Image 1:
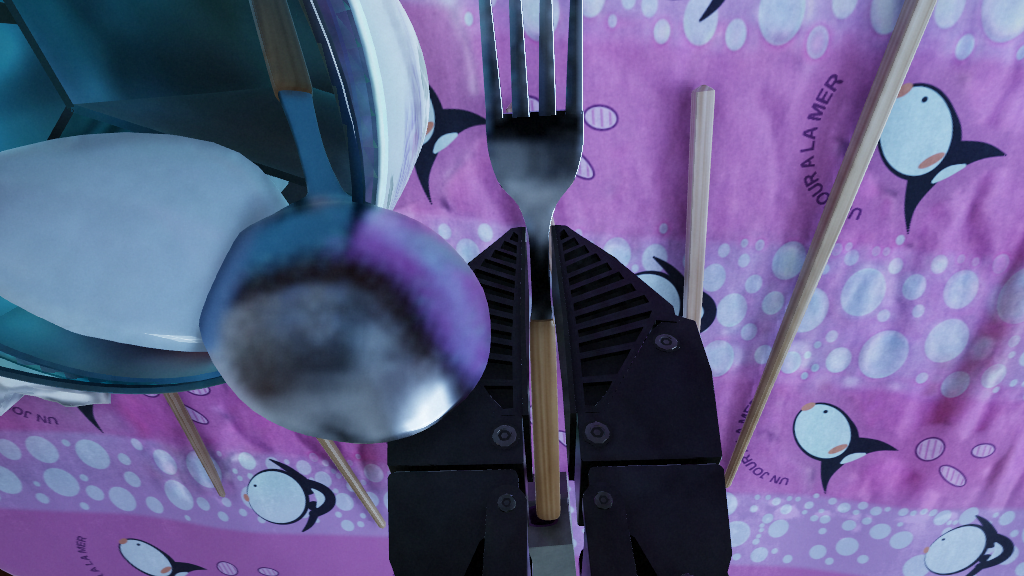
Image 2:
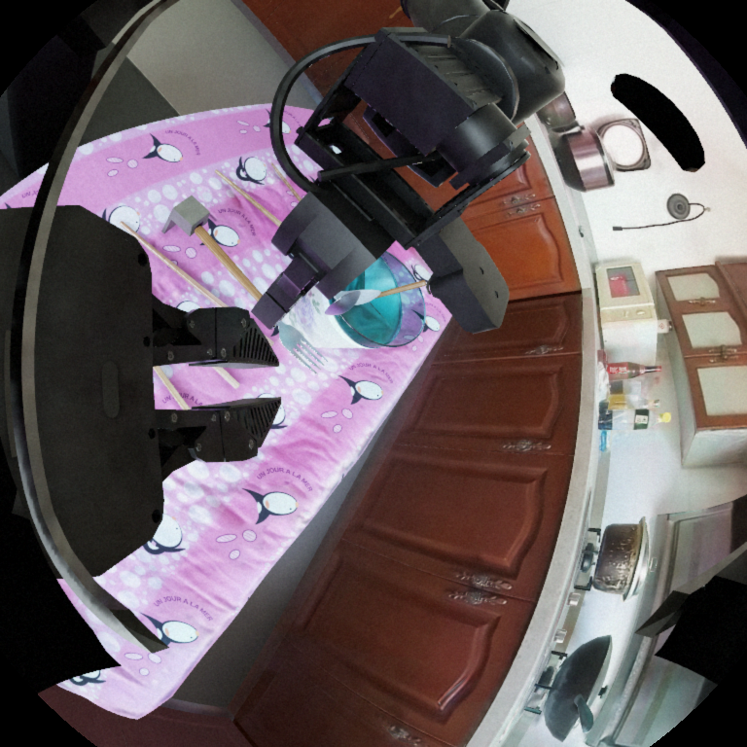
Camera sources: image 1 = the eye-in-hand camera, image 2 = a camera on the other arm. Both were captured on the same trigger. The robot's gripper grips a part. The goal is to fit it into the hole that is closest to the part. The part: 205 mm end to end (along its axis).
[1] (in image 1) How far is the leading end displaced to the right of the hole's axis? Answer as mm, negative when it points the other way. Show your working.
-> Leading end at (548, 515), hole at (541, 515)
Gap along the axis ≈ 0.5 mm
Pushed straight in, it lands at (548, 515)
Its miss has a component of 6.5 px to the right
Scale that way ≈ 2.3 px/mm
Offset = 6.5 / 2.3 = 2.8 mm
So: 2.8
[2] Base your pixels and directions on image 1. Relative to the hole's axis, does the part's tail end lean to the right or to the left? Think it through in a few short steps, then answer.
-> Leading end at (548, 515)
50 mm back along its center line: (545, 437)
If it were straight, that would be at (537, 447)
The difference has a component of 10.0 px to the right
At about 2.67 px/mm, that's 10.0 / 2.67 = 3.7 mm
Its tail end leans asin(3.7 / 50) = 4° that way, so its leading end points to the left
So: Right
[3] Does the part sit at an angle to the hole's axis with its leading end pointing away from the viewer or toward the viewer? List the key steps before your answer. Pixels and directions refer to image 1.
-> Leading end at (548, 515)
50 mm back along its center line: (545, 437)
If it were straight, that would be at (537, 447)
The difference has a component of 9.6 px away from the viewer
At about 2.32 px/mm, that's 9.6 / 2.32 = 4.1 mm
Its tail end leans asin(4.1 / 50) = 5° that way, so its leading end points toward the viewer
So: Toward
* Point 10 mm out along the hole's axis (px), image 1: (539, 503)
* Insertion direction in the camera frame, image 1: [0.13, 0.79, 0.61]
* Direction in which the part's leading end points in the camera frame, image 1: [0.06, 0.84, 0.54]
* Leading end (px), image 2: (197, 228)
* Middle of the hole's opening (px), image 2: (198, 226)
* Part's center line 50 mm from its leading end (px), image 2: (226, 261)
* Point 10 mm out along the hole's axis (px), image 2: (205, 232)
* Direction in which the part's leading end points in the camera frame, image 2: [-0.60, -0.69, -0.41]
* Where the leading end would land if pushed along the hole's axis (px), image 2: (196, 227)
